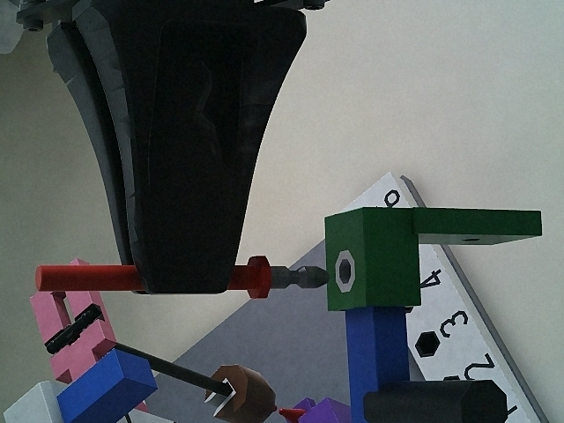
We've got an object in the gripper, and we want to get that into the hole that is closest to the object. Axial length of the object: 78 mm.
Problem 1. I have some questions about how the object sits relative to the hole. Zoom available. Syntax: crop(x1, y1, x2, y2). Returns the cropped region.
crop(220, 190, 400, 370)
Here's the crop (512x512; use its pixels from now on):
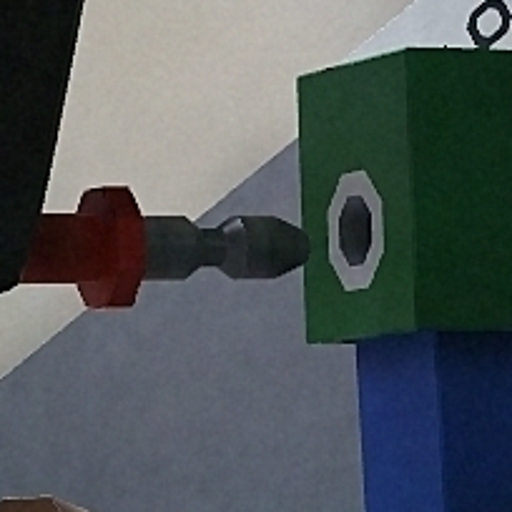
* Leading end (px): (305, 247)
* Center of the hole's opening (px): (356, 230)
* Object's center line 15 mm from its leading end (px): (158, 247)
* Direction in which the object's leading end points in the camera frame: [0.91, 0.02, 0.41]
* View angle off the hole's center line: 63°
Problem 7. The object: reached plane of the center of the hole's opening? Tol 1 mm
No
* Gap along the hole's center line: 5.2 mm
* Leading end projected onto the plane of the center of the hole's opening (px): (355, 247)
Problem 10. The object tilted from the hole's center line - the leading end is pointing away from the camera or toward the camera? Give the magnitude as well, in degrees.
Toward, 1°
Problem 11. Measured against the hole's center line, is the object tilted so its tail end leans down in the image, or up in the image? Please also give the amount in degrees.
Down, 1°
